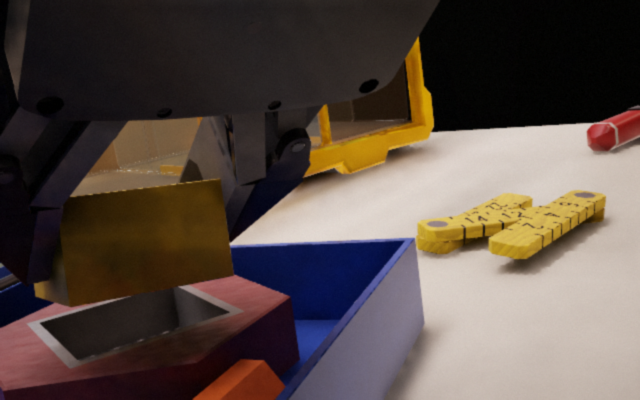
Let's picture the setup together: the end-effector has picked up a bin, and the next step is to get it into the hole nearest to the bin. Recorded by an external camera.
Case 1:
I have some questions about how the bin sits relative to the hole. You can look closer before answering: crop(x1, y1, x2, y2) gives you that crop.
crop(0, 20, 380, 400)
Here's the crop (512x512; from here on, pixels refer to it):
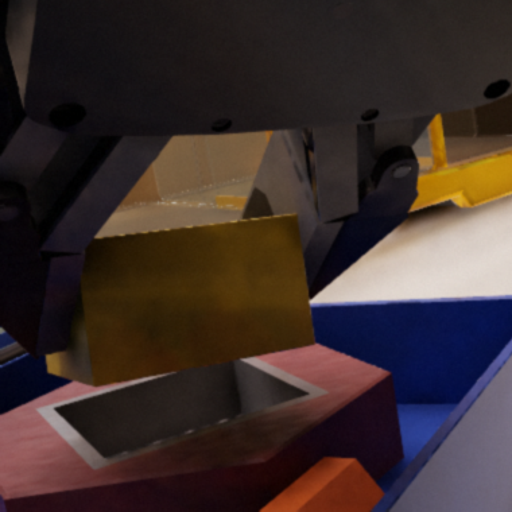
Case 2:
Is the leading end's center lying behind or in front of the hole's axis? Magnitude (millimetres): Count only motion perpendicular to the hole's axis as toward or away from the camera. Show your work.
Leading end at x=177, y=359, hole at x=177, y=401
Gap along the axis ≈ 16.4 mm
Pushed straight in, it lands at x=190, y=430
Its miss has a component of 30.9 px toward the viewer
Scale that way ≈ 1.35 px/mm
Offset = 30.9 / 1.35 = 22.9 mm
So: in front, 22.9 mm
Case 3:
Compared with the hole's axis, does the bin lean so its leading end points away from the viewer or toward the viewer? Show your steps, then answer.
If it were straight, the bin would be seen about 75° from end-on
It's seen about 84° from end-on
Its tail end leans 84 - 75 = 9° away from the viewer, so its leading end points toward the viewer
So: toward
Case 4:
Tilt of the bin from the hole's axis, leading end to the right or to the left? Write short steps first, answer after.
Leading end at x=177, y=359
20 mm back along its center line: x=164, y=269
If it were straight, that would be at x=160, y=271
The difference has a component of 4.4 px to the right
At about 4.77 px/mm, that's 4.4 / 4.77 = 0.9 mm
Its tail end leans asin(0.9 / 20) = 3° that way, so its leading end points to the left
So: left
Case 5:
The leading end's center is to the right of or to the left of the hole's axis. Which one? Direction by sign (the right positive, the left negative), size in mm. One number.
1.6
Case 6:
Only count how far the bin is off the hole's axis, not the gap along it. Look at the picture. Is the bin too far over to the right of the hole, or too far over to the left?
right
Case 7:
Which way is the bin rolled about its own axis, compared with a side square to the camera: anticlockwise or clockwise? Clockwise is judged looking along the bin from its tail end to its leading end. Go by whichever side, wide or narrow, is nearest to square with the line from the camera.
anticlockwise
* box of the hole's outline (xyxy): [52, 355, 310, 459]
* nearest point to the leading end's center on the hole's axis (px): x=165, y=336
